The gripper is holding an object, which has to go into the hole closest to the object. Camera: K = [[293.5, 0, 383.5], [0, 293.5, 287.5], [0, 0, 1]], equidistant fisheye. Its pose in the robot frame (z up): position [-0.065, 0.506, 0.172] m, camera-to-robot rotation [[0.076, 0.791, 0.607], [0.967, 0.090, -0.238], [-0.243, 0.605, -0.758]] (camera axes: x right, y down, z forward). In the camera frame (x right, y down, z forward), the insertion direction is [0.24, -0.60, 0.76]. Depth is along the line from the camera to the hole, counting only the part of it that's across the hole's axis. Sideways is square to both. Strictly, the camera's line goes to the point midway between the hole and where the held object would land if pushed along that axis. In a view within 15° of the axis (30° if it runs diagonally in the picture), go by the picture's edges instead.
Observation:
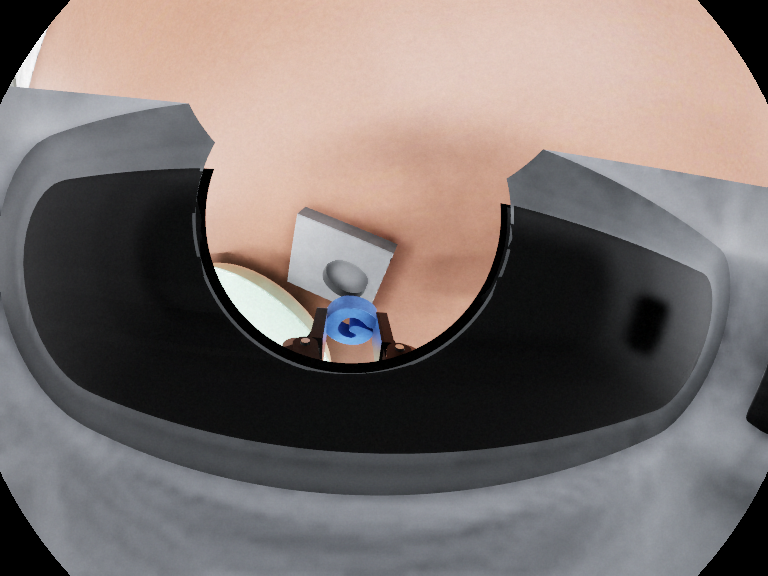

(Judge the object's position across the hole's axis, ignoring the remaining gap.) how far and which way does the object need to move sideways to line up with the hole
15 mm left
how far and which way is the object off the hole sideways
15 mm right
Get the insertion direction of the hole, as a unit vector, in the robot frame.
[0.00, 0.00, -1.00]
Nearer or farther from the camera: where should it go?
farther
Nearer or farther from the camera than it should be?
nearer
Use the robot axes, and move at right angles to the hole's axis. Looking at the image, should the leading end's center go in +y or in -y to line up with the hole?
-y
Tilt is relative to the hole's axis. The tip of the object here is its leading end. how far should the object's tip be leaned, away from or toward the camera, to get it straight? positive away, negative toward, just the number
-9°
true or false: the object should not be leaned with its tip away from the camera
true
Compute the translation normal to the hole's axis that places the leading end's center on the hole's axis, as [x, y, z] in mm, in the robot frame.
[-0.1, -17.0, 0.0]
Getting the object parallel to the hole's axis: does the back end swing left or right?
left
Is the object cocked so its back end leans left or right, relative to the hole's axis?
right
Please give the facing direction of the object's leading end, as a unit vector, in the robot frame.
[0.00, -0.31, -0.95]
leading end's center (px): (351, 313)
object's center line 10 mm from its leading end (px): (350, 324)
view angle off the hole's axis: 43°
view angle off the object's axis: 42°
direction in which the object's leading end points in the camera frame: [-0.07, -0.60, 0.79]
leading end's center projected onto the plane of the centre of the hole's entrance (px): (366, 281)
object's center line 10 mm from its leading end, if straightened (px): (345, 324)
